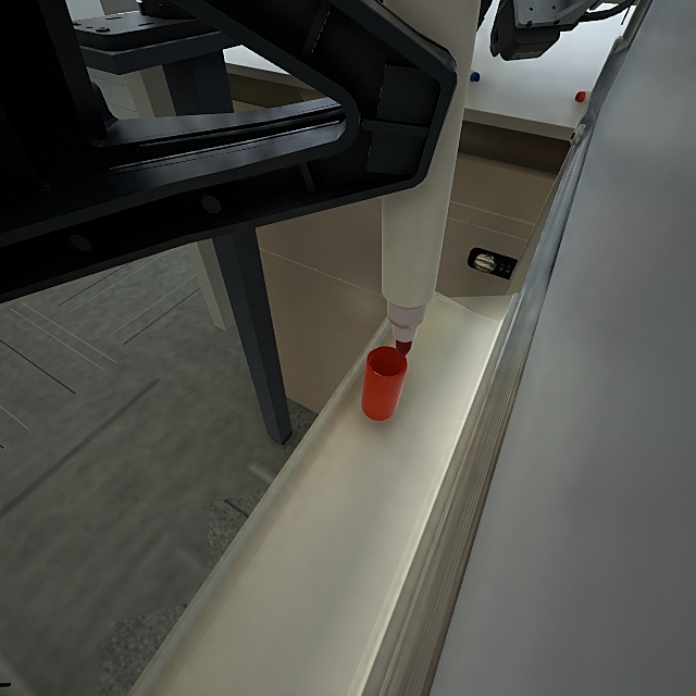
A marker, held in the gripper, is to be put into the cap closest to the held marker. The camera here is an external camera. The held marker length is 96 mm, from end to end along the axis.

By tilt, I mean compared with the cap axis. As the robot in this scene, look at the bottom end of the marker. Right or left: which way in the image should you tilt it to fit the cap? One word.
left
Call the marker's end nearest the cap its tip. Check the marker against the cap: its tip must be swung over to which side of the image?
Left
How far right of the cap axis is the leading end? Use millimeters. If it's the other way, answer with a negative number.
+3.5
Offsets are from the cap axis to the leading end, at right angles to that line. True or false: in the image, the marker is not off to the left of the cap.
True
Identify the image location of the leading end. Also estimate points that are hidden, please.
[402, 354]
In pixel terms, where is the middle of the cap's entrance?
[387, 361]
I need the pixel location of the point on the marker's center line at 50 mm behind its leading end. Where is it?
[420, 131]
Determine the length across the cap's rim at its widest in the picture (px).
36 px
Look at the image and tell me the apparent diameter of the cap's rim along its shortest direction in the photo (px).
27 px
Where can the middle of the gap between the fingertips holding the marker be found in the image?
[422, 101]
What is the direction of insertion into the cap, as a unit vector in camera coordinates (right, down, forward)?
[-0.02, 0.66, 0.75]
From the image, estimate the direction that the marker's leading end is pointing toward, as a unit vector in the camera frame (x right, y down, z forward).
[0.06, 0.66, 0.75]
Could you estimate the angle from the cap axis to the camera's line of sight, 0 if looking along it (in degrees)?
39.5 deg
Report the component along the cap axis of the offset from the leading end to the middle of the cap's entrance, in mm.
3.0 mm
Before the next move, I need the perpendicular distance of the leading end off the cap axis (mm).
3.6 mm
